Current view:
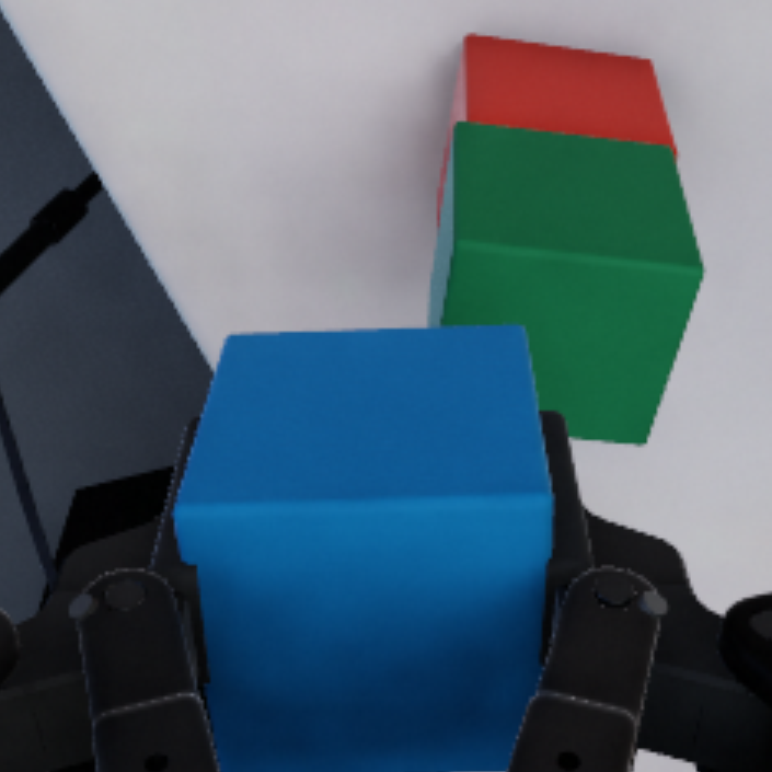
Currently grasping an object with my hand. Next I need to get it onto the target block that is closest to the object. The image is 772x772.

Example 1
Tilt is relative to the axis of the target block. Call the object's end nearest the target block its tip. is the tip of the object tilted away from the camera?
yes
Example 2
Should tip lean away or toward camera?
toward
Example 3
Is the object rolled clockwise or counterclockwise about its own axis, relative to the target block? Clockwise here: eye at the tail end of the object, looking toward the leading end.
counterclockwise
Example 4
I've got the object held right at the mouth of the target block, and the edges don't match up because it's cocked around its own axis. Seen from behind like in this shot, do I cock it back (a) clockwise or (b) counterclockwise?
a
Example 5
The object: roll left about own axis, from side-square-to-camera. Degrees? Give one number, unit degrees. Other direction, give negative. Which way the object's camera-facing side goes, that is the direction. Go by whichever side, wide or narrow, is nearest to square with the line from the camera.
+6
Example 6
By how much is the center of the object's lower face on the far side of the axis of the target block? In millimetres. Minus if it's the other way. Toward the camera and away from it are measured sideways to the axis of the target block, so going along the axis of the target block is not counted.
-15.9
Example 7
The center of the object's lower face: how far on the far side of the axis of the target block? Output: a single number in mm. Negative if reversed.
-15.9
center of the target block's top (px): (558, 354)
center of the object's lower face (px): (383, 455)
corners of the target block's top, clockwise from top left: (455, 243), (708, 270), (647, 449), (425, 428)
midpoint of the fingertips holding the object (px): (377, 452)
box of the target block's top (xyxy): [425, 243, 708, 449]
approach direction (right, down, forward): [0.01, -0.68, 0.73]
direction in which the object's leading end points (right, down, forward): [0.00, -0.53, 0.85]
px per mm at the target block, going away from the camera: 3.7
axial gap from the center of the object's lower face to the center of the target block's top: 44.9 mm
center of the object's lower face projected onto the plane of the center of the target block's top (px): (390, 299)
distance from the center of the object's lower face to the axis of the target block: 37.3 mm
